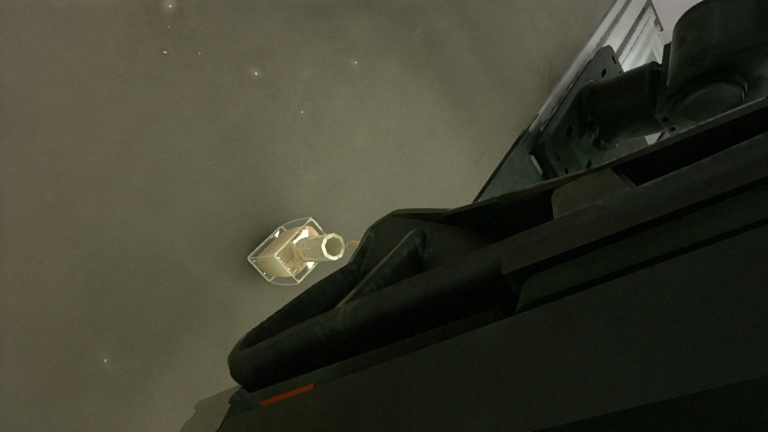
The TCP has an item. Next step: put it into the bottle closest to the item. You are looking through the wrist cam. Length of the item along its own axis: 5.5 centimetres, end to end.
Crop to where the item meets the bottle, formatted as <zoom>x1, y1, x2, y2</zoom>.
<zoom>300, 190, 400, 290</zoom>
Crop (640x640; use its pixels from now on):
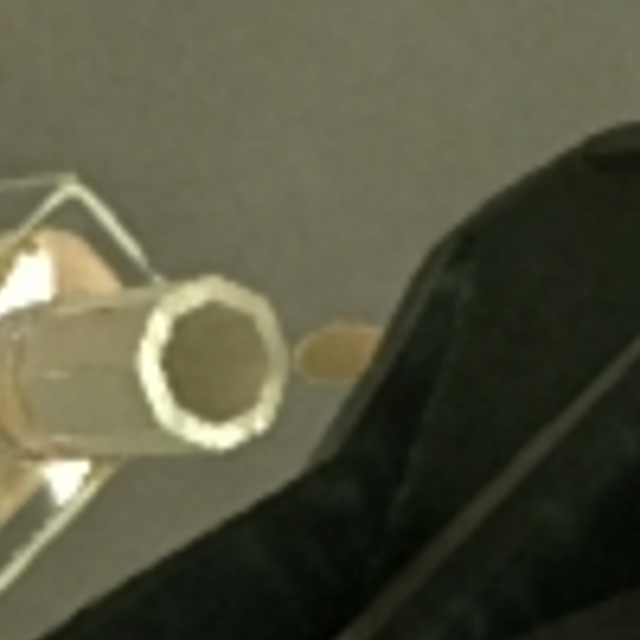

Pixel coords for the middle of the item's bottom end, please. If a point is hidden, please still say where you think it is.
(309, 351)

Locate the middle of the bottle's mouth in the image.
(215, 362)

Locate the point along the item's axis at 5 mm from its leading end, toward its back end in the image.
(347, 354)

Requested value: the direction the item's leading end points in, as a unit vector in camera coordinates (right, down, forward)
[-0.55, 0.02, 0.84]

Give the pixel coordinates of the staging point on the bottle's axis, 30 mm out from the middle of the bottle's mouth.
(482, 332)

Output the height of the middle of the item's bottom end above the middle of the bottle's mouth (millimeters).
2.0

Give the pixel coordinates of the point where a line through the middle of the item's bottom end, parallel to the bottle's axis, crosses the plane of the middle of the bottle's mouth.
(293, 353)

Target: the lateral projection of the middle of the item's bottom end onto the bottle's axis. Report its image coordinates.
(230, 360)

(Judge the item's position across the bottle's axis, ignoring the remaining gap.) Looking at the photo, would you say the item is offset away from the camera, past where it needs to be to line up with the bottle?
Yes

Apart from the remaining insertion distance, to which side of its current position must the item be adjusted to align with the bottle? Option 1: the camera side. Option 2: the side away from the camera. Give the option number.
1
